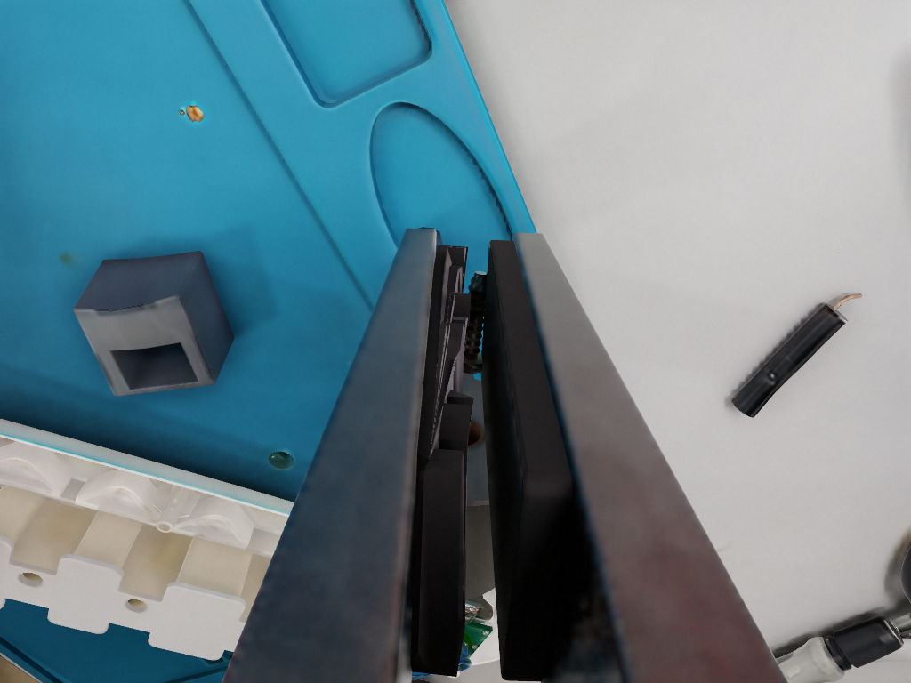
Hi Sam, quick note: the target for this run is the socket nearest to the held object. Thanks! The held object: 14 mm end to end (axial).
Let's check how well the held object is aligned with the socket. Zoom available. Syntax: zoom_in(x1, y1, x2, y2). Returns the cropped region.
zoom_in(320, 230, 630, 540)
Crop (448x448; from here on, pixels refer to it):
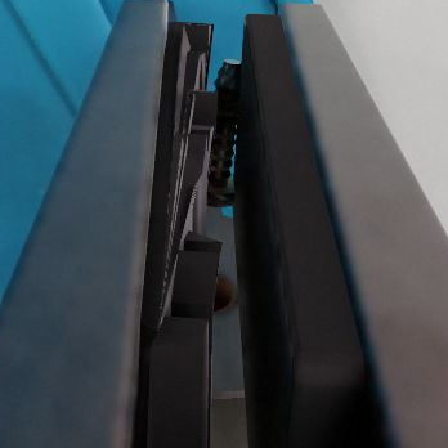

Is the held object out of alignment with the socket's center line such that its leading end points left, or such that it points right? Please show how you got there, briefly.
Leading end at (212, 201)
10 mm back along its center line: (229, 101)
If it were straight, that would be at (230, 110)
The difference has a component of 3.0 px left
At about 11.36 px/mm, that's 3.0 / 11.36 = 0.3 mm
Its back end leans asin(0.3 / 10) = 2° that way, so its leading end points right
Answer: Right

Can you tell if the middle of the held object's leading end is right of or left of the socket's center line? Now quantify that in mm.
Left, 0.4 mm

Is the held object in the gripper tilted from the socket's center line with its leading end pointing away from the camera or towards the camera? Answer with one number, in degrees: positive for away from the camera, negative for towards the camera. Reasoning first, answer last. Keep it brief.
If it were straight, the held object would be seen about 54° from end-on
It's seen about 65° from end-on
Its back end leans 65 - 54 = 11° away from the camera, so its leading end points towards the camera
Answer: -11

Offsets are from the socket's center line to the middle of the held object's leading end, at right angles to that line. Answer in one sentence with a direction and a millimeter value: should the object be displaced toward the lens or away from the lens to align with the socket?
It should be displaced 2.5 mm toward the lens.

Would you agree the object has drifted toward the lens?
No

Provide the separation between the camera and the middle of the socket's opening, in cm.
9.1 cm

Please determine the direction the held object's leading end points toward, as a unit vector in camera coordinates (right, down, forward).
[-0.14, 0.91, 0.39]

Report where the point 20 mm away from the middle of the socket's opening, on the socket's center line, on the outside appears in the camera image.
(234, 113)

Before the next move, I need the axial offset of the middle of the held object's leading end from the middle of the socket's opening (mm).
8.8 mm

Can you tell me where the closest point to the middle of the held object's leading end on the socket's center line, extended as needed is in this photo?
(212, 218)

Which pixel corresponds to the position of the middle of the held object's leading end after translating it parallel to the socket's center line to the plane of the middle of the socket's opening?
(197, 272)
